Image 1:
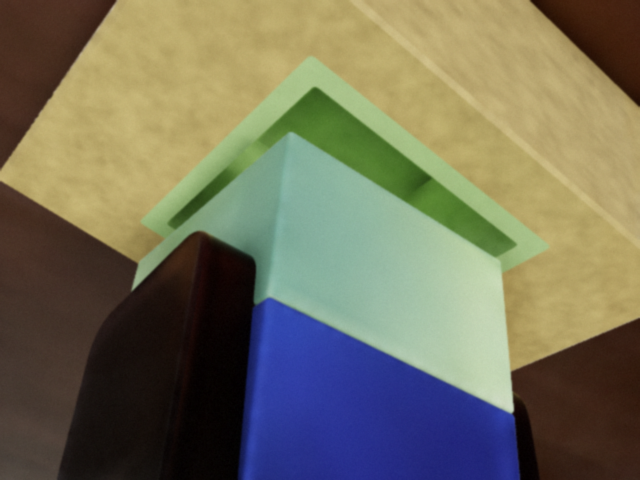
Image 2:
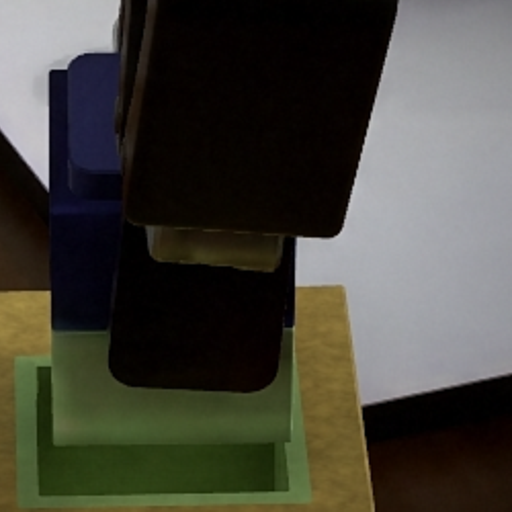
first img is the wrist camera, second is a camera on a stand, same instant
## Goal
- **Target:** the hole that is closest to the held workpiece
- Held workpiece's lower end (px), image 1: (314, 260)
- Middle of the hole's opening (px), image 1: (334, 233)
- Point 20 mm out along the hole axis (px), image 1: (305, 360)
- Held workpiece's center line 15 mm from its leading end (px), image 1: (304, 370)
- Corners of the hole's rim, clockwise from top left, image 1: (165, 223), (314, 85), (518, 245), (347, 339)
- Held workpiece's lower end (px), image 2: (169, 369)
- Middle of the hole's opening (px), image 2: (159, 427)
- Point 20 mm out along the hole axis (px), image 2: (159, 300)
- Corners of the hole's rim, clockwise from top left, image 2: (35, 366), (275, 361), (289, 491), (38, 496)
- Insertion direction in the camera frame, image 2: [0.02, 0.88, 0.47]
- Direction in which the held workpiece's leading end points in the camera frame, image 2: [0.03, 0.81, 0.59]
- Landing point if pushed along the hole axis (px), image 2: (170, 416)
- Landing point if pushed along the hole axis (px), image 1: (325, 217)
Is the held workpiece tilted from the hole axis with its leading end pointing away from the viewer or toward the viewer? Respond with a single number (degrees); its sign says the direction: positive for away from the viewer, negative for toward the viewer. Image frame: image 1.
-4
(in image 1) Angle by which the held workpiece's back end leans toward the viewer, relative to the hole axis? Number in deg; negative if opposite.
-4
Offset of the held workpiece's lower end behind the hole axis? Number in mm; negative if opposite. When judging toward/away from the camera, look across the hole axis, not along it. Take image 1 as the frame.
-3
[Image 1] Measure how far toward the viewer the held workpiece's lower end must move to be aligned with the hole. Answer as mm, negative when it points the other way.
-3
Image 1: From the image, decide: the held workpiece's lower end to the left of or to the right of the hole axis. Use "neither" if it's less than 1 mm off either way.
Left
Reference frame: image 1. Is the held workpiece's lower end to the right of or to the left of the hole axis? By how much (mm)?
2 mm left
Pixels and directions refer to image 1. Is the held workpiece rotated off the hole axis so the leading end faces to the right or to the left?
Left
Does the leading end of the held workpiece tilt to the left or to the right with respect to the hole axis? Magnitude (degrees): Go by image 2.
0°
